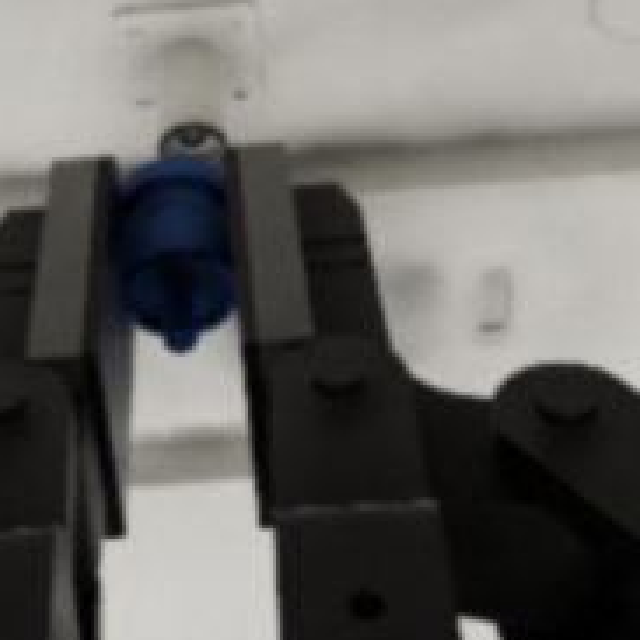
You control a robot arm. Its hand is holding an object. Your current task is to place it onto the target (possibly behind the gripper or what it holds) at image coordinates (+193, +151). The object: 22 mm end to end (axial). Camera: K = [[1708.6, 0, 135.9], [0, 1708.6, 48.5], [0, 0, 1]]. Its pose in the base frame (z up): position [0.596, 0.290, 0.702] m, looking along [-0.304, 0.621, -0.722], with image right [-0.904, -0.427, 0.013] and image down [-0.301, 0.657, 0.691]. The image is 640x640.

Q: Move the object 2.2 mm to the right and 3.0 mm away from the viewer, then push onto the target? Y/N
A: No. Swing the object's tail end 9° away from the viewer, pivoting on its leading end. Then make that move, and slide it straight on.
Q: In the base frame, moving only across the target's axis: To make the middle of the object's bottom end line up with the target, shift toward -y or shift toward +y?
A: +y
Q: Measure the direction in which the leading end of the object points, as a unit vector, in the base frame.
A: [-0.07, 0.14, -0.99]
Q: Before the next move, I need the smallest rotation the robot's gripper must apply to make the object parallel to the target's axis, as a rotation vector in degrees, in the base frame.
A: [-8, -4, 0]
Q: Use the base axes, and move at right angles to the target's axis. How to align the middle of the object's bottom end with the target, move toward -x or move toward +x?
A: -x
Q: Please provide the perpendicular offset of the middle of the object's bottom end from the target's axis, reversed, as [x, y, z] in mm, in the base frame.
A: [-3.4, 1.6, 0.0]
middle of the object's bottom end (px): (176, 203)
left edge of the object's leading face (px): (113, 206)
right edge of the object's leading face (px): (240, 200)
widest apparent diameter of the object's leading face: 127 px
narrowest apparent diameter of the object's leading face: 97 px
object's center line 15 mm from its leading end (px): (180, 295)
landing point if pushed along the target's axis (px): (173, 134)
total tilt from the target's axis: 9°
